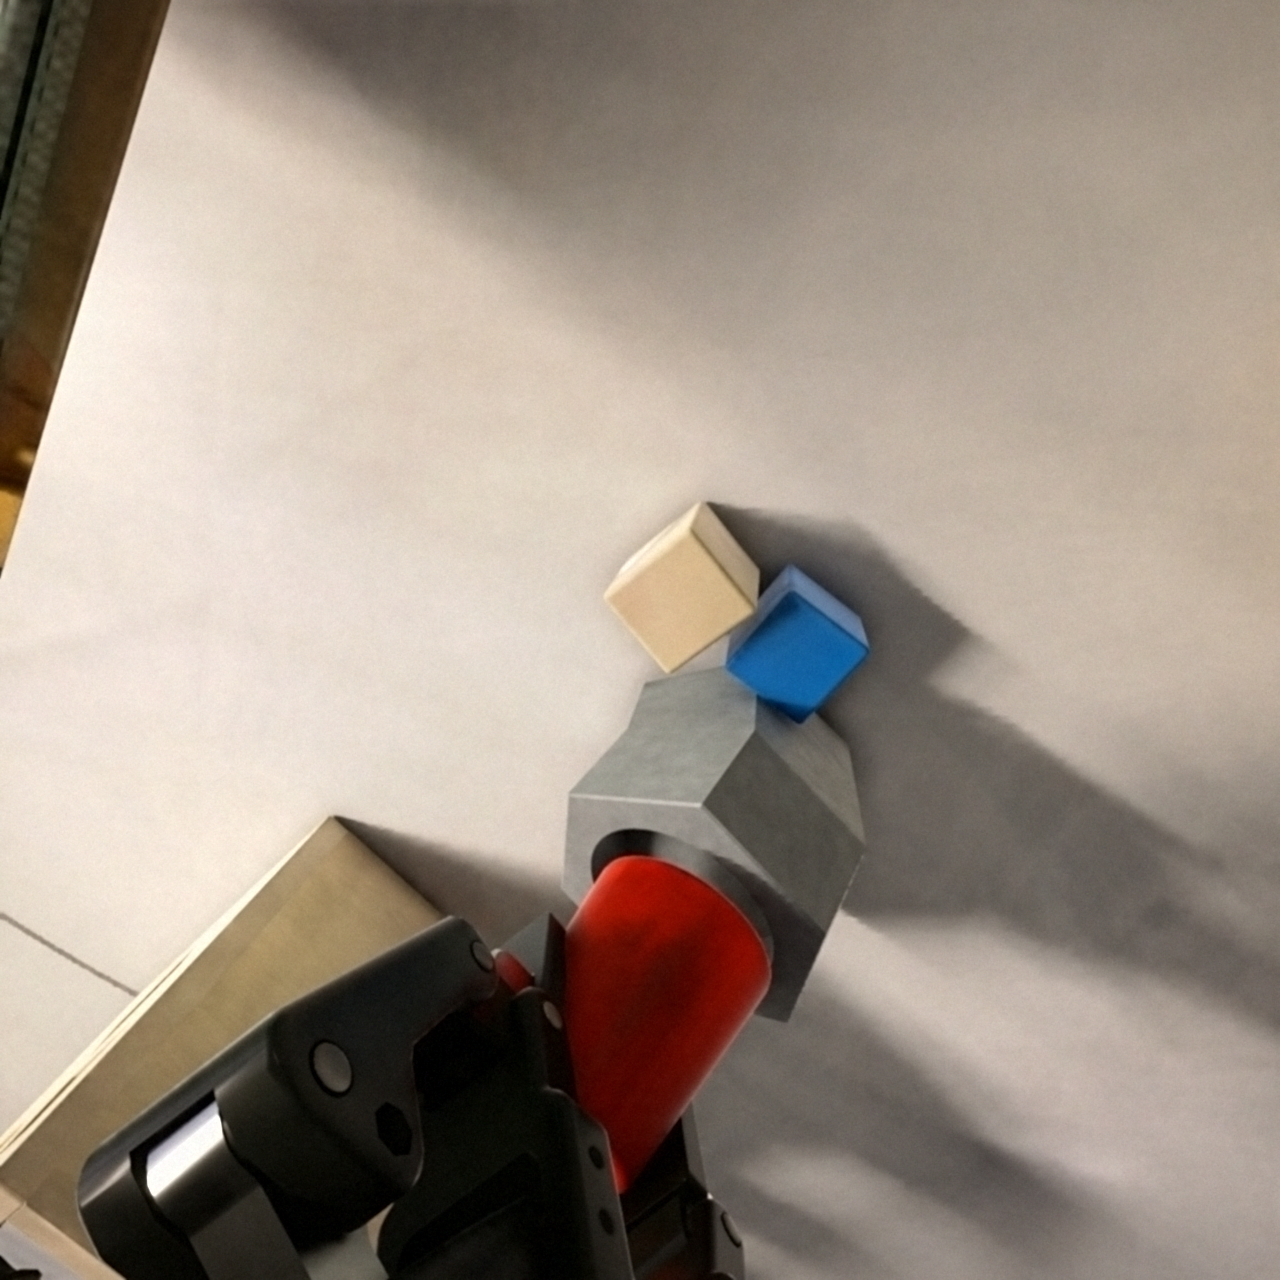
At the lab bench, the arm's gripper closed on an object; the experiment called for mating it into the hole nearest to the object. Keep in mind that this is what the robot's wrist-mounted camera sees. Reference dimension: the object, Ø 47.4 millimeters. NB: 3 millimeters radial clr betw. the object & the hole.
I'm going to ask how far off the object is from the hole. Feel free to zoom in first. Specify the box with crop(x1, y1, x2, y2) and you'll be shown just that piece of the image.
crop(500, 740, 900, 1140)
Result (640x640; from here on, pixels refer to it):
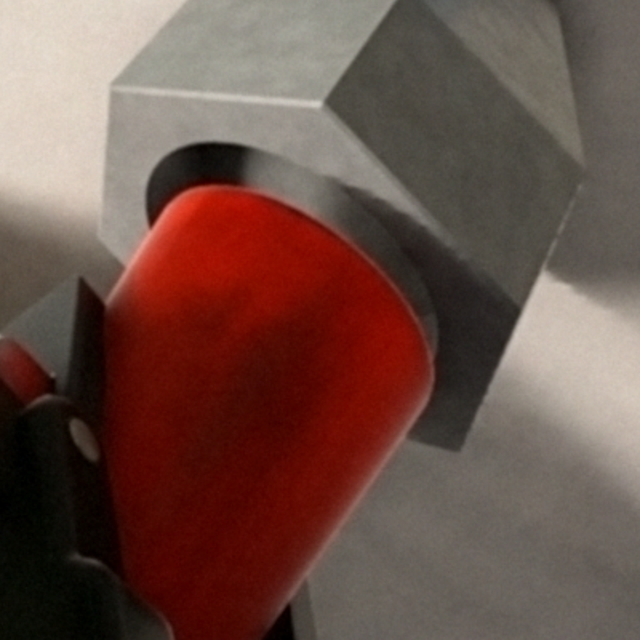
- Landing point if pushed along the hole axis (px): (319, 260)
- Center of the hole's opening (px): (283, 271)

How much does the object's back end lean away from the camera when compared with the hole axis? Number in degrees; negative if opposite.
+3

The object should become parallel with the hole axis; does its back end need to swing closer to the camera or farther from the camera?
Closer
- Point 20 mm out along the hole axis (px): (220, 368)

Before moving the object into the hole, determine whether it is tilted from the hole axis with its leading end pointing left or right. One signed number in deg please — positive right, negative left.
+1

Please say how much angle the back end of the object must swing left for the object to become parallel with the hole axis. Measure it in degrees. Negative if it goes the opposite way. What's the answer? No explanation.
-1
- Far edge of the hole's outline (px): (238, 343)

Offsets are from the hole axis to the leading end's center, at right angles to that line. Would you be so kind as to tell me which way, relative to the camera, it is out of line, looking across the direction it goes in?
Toward the camera
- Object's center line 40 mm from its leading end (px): (141, 528)
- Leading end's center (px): (294, 300)
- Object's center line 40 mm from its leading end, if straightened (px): (150, 527)
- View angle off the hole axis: 57 deg
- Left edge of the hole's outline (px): (149, 175)
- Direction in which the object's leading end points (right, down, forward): [0.54, -0.51, 0.67]
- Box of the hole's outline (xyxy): [145, 142, 437, 394]
